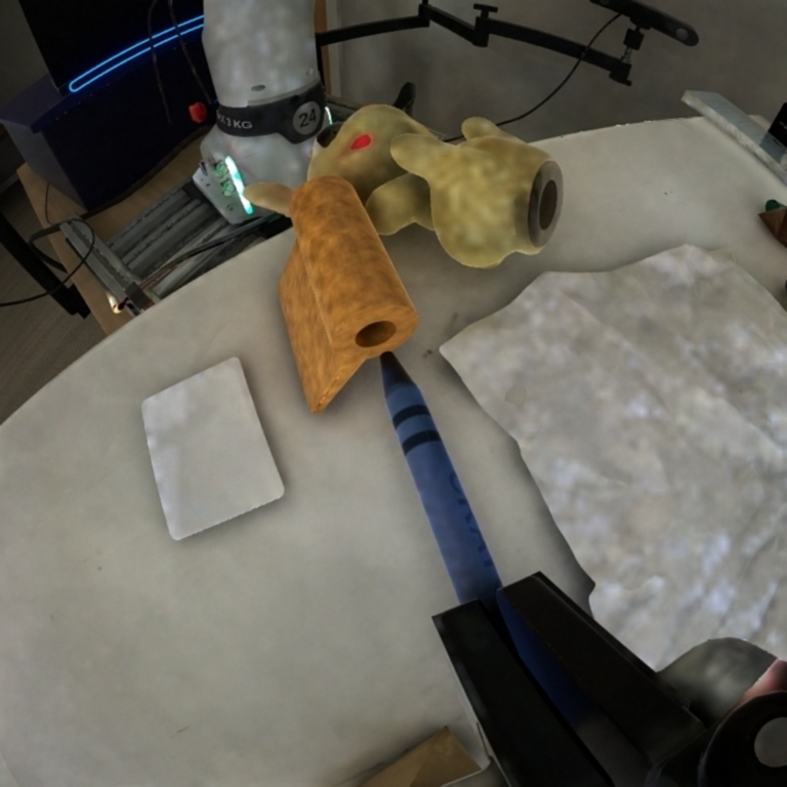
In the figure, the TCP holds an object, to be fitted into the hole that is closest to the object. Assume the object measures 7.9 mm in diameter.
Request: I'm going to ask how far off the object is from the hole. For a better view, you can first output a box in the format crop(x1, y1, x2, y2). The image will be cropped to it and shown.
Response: crop(270, 240, 510, 480)
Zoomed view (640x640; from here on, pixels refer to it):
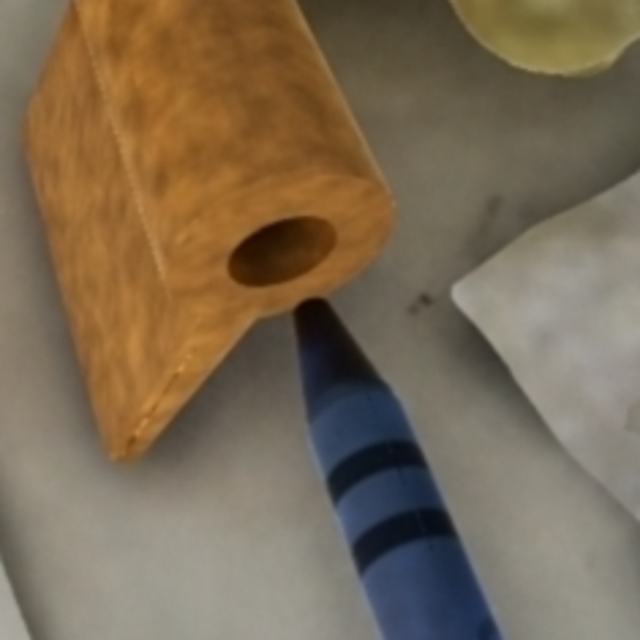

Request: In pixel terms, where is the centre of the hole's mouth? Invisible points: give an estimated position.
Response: (282, 252)

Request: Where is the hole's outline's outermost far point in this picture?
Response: (293, 279)

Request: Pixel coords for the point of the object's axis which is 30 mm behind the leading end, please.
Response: (434, 620)

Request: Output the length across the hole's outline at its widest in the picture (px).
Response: 116 px

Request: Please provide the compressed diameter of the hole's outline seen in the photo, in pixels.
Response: 60 px

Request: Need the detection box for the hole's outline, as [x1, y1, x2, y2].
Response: [227, 216, 336, 287]

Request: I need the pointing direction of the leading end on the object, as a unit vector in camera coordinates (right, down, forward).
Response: [-0.30, -0.78, 0.55]

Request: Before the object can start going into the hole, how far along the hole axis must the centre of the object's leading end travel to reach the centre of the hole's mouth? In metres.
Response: 0.006 m

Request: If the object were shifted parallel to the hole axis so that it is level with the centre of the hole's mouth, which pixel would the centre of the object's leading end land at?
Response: (286, 249)

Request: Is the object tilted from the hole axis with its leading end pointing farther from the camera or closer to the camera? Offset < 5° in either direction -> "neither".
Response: Farther

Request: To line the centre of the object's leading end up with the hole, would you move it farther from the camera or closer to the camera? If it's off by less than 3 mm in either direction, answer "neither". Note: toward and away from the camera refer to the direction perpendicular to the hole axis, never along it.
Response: neither
